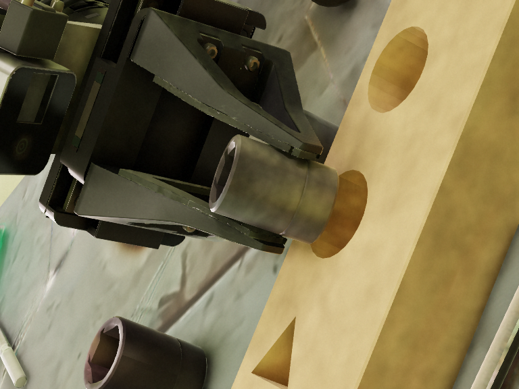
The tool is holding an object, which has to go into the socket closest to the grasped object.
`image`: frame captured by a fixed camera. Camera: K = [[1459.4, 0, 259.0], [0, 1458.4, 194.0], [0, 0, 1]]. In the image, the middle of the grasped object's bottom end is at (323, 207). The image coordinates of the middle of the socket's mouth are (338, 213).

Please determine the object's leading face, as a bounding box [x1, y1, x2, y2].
[307, 169, 340, 245]
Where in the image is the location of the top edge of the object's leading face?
(337, 168)
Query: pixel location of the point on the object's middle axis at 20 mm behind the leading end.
(271, 189)
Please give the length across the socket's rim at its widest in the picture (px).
95
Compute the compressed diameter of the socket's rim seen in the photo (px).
47
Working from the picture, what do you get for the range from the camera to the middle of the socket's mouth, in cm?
51.9 cm
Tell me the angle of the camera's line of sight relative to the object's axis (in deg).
75
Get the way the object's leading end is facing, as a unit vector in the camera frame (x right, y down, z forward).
[0.92, 0.32, 0.22]
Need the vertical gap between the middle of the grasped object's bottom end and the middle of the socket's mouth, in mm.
6
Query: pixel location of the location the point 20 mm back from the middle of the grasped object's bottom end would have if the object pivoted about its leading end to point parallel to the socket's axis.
(277, 186)
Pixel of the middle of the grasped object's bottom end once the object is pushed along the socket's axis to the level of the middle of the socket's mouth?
(337, 213)
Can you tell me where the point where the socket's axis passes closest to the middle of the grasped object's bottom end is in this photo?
(323, 207)
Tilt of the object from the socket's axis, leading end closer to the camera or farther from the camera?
closer
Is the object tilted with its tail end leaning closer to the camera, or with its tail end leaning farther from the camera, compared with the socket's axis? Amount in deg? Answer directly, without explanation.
14 degrees farther
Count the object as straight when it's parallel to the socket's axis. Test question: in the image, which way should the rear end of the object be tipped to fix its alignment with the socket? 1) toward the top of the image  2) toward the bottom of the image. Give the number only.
1
